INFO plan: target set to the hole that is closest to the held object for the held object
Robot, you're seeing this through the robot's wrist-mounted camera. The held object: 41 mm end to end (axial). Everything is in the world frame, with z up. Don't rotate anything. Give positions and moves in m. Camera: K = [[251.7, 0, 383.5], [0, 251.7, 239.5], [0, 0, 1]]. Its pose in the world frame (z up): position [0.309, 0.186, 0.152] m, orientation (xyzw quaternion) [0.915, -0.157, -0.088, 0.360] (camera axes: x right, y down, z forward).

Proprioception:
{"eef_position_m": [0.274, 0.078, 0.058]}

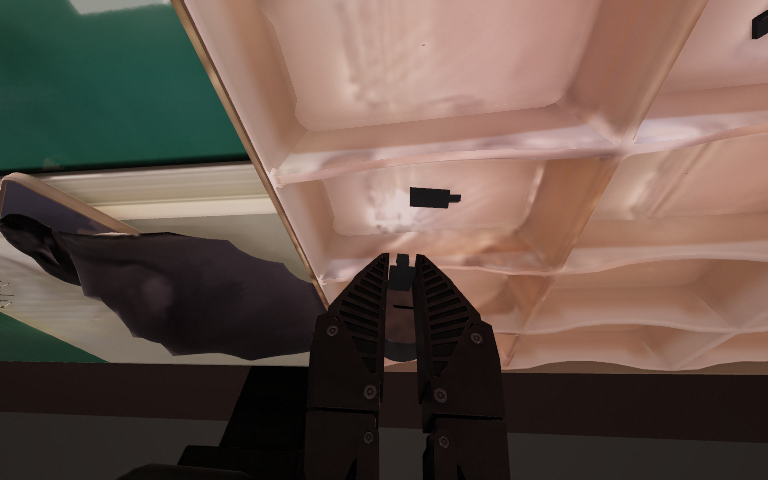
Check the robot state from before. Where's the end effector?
[0.274, 0.078, 0.058]
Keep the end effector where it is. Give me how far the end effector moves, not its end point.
[0.000, 0.000, 0.000]
